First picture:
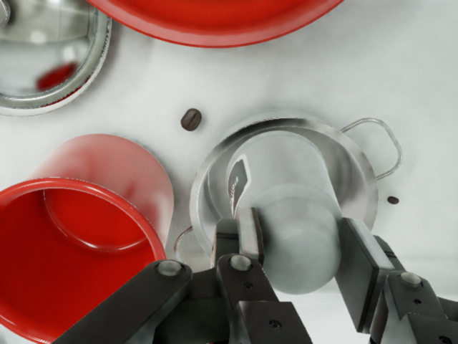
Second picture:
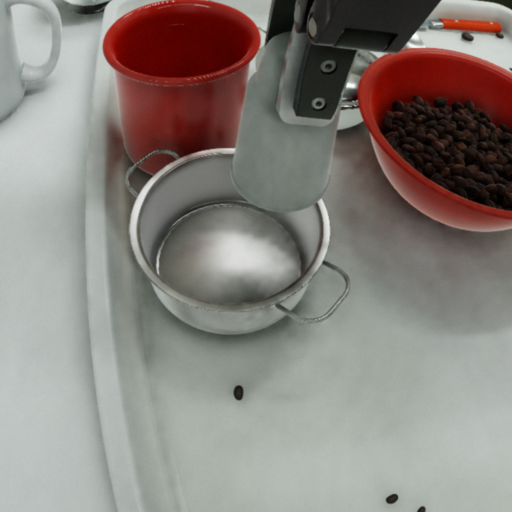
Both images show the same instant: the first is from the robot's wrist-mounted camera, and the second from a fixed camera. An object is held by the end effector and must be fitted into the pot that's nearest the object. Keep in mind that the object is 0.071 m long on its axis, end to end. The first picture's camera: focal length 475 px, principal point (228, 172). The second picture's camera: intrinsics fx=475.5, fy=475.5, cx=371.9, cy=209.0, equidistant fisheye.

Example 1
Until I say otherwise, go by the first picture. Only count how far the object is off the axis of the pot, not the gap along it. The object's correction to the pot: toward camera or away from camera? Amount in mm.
Away from camera, 26.5 mm.
